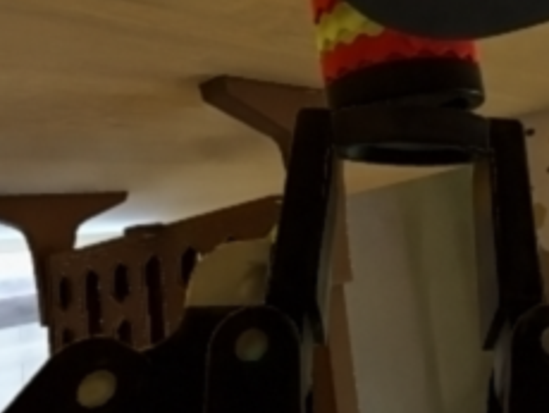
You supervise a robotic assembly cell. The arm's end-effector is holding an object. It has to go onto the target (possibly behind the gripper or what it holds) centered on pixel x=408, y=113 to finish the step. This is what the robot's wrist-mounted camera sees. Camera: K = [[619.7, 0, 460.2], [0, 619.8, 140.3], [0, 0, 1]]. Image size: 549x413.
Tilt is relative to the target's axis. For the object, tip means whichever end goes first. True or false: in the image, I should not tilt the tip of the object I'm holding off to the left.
False
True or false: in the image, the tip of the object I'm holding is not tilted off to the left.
True
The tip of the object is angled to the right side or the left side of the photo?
It is angled to the right side.
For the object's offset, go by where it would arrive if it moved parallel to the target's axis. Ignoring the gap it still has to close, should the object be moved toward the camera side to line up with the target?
No
